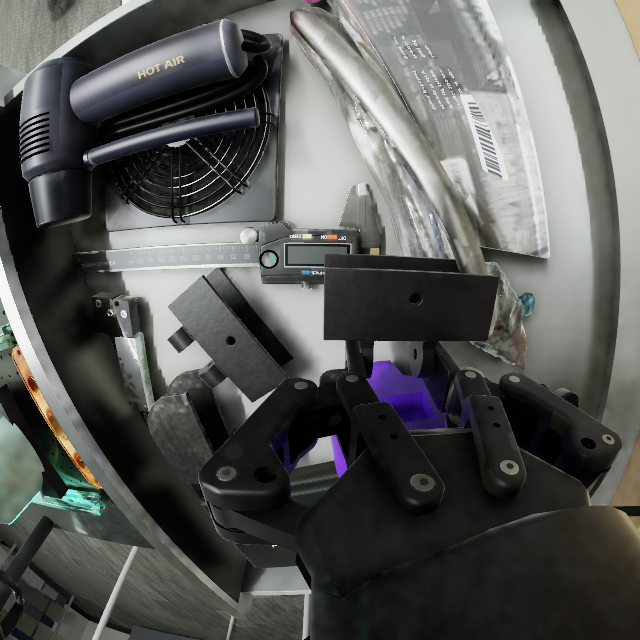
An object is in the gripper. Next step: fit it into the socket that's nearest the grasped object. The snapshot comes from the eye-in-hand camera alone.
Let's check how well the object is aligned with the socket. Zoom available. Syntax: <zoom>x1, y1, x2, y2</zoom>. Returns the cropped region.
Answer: <zoom>220, 220, 520, 520</zoom>
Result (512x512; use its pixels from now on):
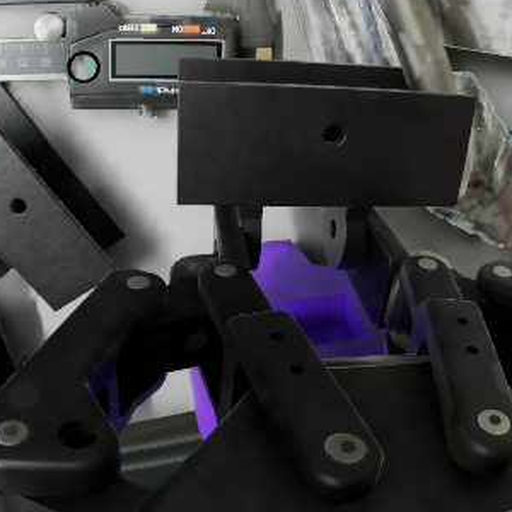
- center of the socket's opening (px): (299, 322)
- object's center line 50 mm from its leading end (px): (309, 101)
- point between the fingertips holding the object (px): (292, 227)
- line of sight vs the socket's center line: 54 degrees
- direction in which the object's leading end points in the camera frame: [-0.02, 0.93, 0.38]
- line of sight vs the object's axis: 59 degrees
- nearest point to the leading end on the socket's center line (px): (297, 264)
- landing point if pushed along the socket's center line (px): (293, 321)
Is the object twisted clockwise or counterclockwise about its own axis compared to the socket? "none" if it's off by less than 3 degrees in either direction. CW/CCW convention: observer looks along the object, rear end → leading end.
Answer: none
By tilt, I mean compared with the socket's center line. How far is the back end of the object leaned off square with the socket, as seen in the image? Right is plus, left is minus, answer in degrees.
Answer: 9°
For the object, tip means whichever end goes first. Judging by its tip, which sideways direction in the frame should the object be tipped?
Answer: Right
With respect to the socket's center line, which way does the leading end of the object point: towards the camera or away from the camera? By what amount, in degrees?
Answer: away, 1 degree
